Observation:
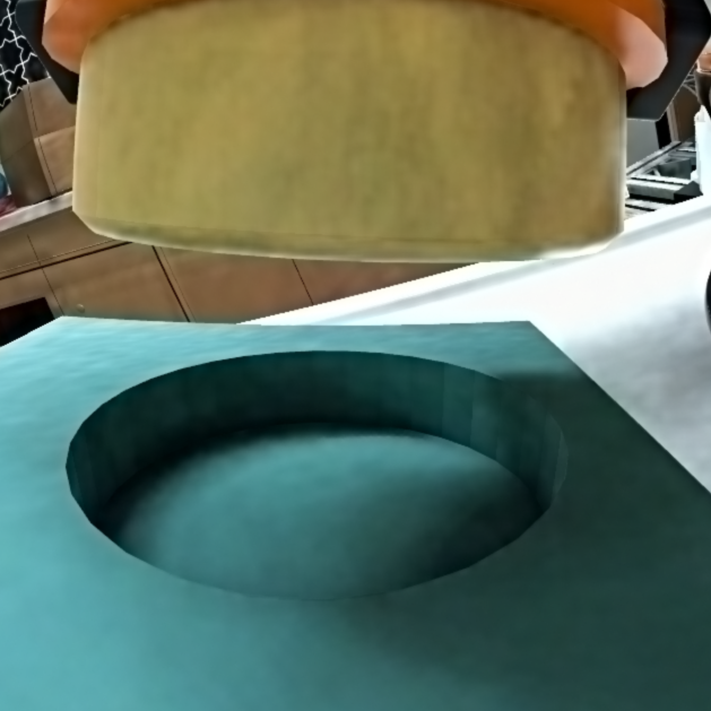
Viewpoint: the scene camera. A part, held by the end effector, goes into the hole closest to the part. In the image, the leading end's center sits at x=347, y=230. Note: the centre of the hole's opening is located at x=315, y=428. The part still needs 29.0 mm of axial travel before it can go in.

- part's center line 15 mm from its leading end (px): x=351, y=115
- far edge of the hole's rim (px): x=319, y=350
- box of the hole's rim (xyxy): [68, 350, 566, 599]
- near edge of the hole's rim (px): x=309, y=599
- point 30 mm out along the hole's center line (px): x=310, y=222
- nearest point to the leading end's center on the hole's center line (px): x=310, y=229
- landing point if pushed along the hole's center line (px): x=349, y=433
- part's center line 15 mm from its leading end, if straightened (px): x=346, y=114

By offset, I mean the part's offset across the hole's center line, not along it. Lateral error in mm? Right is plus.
4.8 mm

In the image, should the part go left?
Yes

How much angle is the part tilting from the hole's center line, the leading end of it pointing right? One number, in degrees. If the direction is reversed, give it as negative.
-2.9

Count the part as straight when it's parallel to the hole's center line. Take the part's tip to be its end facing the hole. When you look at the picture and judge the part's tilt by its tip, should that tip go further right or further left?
The tip should go further right.

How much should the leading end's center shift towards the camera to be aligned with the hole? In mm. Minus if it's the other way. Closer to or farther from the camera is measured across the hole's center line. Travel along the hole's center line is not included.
-1.8

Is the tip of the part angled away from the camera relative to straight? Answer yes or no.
no
